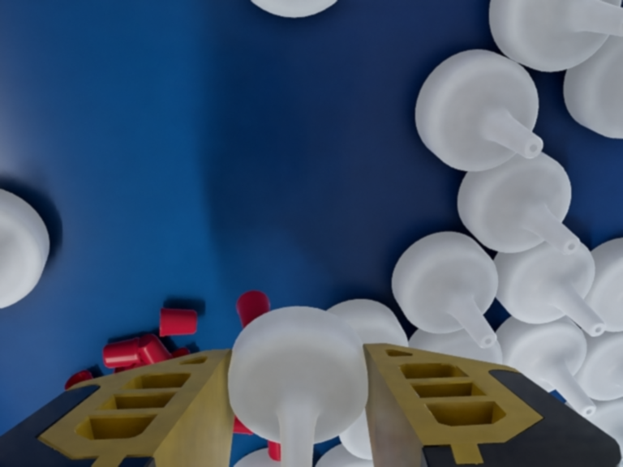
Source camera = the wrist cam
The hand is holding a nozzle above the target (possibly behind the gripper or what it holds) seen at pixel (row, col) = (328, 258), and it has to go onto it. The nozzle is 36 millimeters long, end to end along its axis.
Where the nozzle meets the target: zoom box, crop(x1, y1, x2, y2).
crop(180, 237, 410, 467)
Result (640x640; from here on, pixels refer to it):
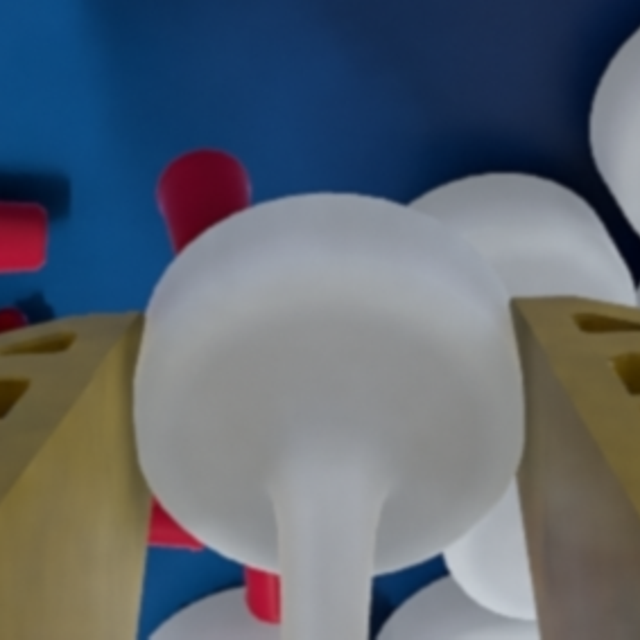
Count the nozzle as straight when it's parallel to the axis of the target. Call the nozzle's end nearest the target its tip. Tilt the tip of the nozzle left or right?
Left
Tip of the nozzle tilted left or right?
Right
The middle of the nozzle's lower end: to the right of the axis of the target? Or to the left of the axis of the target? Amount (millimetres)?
right, 7.3 mm
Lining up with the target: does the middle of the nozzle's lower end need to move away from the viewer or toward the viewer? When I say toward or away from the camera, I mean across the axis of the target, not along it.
toward
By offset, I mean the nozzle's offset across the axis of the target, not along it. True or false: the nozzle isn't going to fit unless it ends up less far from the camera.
True
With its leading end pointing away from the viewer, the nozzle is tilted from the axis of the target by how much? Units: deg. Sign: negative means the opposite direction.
3
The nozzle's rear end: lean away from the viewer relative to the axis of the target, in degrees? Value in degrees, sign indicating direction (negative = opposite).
-3
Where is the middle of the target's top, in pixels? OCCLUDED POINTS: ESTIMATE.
[217, 255]
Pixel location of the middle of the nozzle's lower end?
[330, 350]
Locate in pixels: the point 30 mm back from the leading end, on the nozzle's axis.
[324, 620]
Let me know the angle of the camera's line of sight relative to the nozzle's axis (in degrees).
38°
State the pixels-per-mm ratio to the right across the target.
11.7
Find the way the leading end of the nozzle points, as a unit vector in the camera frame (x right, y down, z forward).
[0.00, -0.44, 0.90]
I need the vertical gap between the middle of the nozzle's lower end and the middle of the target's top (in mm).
6.1 mm
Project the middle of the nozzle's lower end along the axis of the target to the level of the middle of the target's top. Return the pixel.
[318, 306]
